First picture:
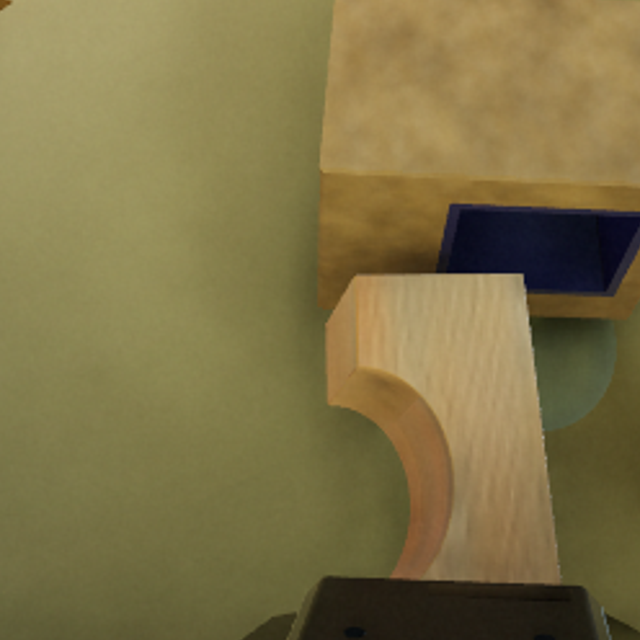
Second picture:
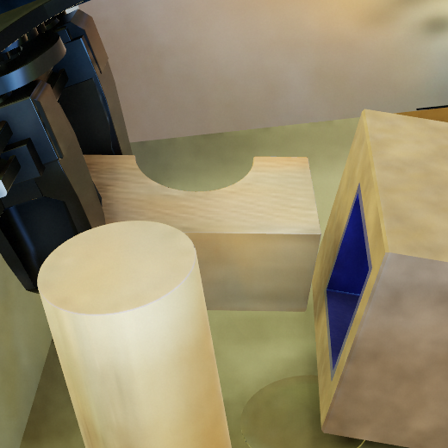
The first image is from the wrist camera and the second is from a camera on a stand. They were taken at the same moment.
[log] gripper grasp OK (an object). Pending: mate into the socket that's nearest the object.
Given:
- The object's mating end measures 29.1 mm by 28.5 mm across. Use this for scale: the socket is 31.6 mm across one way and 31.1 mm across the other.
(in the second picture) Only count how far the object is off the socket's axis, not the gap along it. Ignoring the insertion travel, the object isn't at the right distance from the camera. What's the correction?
Bring it closer to the camera.
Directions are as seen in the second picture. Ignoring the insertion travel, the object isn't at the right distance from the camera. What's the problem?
It's too far from the camera.
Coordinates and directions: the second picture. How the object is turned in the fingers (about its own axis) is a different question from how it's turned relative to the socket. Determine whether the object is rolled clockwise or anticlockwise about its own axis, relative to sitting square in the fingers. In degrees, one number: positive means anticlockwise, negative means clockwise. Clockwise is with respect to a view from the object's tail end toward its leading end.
-16
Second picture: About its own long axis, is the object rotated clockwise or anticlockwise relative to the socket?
clockwise
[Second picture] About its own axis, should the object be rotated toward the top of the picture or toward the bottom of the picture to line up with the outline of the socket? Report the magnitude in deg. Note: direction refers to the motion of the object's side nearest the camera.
up, 9°
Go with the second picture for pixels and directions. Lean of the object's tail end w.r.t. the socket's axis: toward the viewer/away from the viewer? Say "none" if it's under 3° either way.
none
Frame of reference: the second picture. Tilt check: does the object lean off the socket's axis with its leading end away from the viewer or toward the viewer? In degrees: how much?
away, 1°
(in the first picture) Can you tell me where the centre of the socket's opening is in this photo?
(538, 253)
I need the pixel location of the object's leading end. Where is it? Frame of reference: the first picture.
(420, 298)
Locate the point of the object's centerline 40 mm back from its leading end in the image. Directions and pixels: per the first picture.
(439, 562)
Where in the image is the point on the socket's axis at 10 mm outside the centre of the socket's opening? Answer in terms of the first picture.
(541, 307)
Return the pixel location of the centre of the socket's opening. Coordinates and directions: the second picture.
(345, 280)
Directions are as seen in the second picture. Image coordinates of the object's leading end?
(307, 234)
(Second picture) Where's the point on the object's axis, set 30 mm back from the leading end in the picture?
(192, 233)
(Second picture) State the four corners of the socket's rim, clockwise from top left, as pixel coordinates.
(358, 192), (368, 269), (333, 371), (326, 289)
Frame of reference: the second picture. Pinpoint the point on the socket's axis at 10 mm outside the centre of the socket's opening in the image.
(304, 273)
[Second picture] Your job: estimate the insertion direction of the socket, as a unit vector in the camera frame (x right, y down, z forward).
[0.99, 0.17, -0.03]
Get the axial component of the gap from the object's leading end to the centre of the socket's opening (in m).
0.008 m
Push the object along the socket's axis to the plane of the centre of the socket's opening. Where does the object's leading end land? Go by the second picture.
(337, 239)
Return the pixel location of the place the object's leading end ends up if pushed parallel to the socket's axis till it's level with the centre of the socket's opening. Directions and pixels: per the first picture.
(421, 255)
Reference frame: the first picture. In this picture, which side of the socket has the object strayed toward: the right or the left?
It has strayed toward the left.
